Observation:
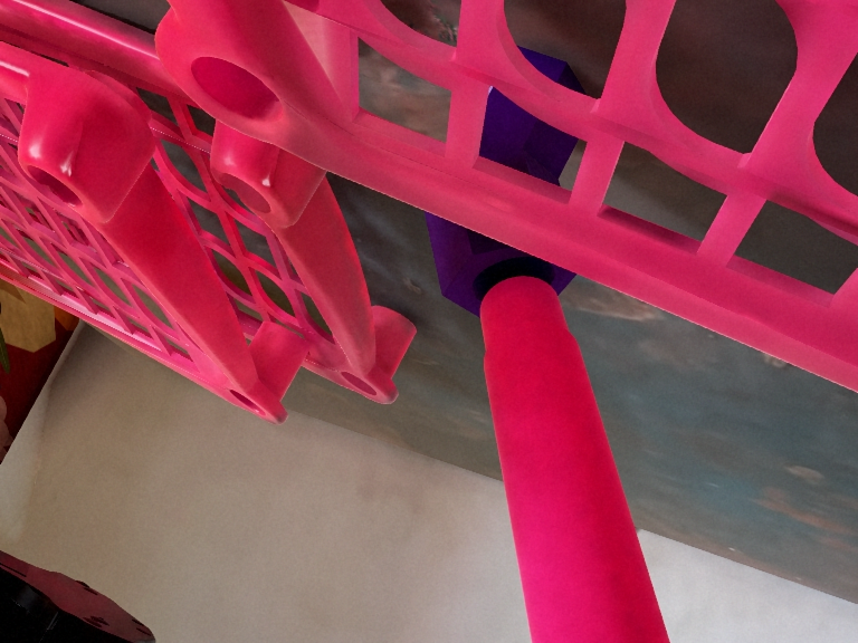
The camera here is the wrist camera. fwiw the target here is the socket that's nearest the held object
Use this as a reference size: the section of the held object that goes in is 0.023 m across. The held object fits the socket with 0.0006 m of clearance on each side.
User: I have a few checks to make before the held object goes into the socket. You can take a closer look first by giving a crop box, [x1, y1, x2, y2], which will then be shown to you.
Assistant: [370, 150, 740, 520]
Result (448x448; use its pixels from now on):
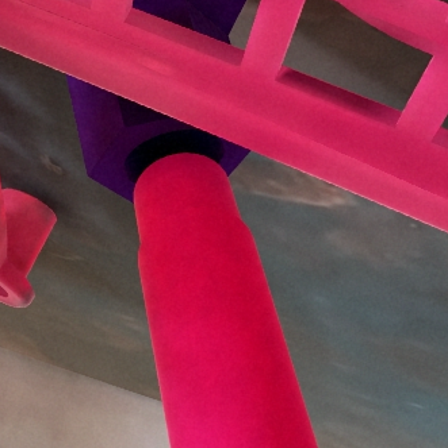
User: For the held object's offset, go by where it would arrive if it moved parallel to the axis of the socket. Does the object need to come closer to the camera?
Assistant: Yes.
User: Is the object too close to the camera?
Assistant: No.
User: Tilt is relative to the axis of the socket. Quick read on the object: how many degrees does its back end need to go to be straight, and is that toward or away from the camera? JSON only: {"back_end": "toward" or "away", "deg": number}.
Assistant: {"back_end": "away", "deg": 24}
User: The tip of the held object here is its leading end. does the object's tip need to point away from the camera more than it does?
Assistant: no
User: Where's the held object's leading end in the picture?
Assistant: (181, 191)
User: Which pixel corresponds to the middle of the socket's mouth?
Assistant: (174, 159)
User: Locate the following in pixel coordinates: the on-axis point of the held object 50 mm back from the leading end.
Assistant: (214, 331)
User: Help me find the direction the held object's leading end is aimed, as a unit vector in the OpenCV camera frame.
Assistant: [-0.06, -0.58, 0.82]
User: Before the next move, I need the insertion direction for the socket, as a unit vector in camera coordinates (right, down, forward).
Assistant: [-0.17, -0.84, 0.51]
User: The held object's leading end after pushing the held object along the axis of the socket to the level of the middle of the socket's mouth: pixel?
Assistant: (174, 166)
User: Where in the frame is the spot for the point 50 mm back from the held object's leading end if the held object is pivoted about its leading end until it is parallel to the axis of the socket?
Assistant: (231, 386)
